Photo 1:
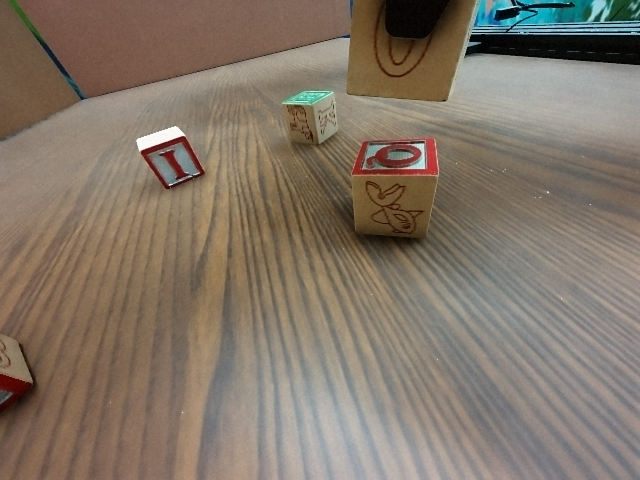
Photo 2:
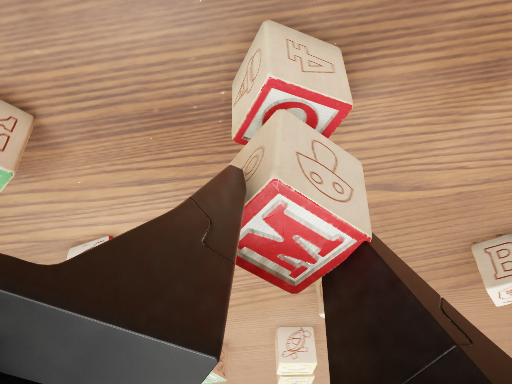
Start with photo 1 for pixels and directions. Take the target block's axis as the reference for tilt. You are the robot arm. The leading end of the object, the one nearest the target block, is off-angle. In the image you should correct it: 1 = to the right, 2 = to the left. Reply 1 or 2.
1
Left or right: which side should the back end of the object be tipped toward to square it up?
Left
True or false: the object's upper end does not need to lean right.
true
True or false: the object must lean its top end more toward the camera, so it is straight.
True
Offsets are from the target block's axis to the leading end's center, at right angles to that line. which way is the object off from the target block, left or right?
right
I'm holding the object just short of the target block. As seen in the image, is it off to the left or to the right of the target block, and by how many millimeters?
To the right, 1.1 mm
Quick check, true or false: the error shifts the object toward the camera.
False
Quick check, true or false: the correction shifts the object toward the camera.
True
